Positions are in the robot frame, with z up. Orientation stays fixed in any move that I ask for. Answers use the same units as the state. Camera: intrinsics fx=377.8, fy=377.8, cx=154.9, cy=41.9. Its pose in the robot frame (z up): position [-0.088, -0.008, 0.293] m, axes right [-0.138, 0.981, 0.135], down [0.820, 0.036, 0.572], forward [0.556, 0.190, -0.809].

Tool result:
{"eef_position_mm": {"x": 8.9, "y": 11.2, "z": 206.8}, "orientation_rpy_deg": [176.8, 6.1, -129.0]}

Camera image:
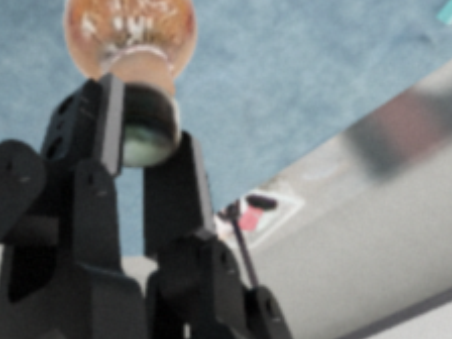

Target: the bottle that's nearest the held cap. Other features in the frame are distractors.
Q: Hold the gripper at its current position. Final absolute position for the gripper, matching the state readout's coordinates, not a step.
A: {"x": 8.9, "y": 11.2, "z": 206.8}

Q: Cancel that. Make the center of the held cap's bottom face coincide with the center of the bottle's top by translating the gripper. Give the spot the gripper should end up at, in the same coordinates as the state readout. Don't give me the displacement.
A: {"x": 11.6, "y": 14.6, "z": 195.3}
